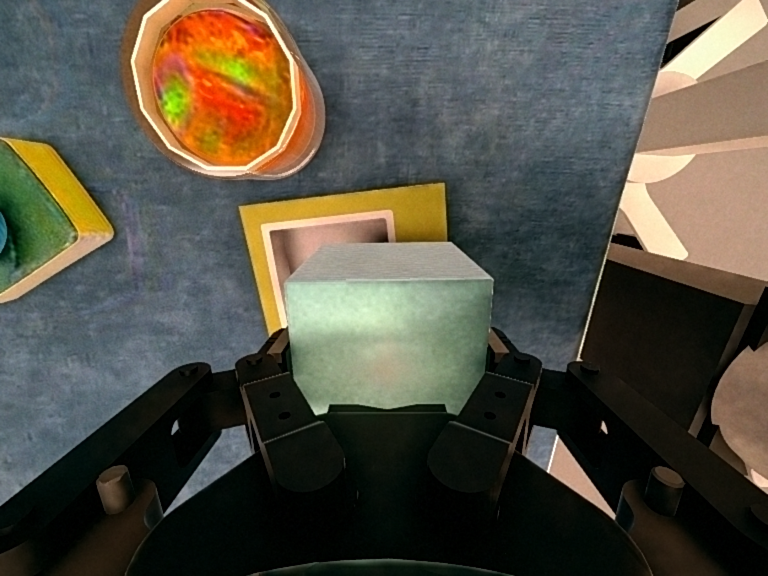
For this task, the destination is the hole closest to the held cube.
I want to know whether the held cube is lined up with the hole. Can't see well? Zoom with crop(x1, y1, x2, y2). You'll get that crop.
crop(190, 80, 520, 410)
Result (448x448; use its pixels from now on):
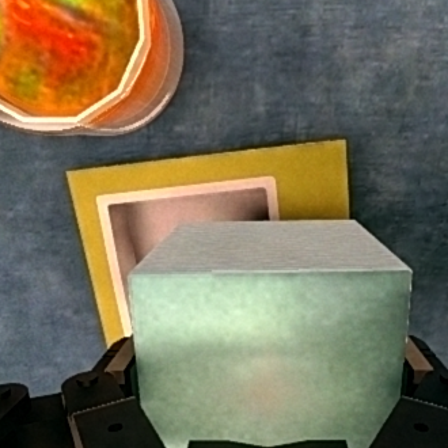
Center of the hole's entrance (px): [197, 274]
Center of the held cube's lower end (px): [267, 305]
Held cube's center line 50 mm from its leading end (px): [267, 360]
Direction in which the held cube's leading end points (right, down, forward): [0.01, -0.29, 0.96]
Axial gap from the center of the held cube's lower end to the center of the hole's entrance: 25.6 mm
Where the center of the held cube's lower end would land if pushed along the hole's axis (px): [266, 286]
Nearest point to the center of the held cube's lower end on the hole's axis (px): [189, 291]
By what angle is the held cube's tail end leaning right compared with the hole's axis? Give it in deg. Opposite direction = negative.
0
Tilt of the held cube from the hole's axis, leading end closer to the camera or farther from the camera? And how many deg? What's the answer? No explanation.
0°
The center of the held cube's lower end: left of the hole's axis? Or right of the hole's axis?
Right
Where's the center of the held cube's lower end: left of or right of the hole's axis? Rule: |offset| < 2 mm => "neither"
Right
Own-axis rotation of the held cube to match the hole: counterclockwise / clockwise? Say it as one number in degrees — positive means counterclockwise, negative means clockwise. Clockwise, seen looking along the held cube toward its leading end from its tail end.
5
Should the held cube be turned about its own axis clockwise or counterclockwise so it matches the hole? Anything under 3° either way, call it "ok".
Counterclockwise
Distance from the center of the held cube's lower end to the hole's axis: 33.1 mm
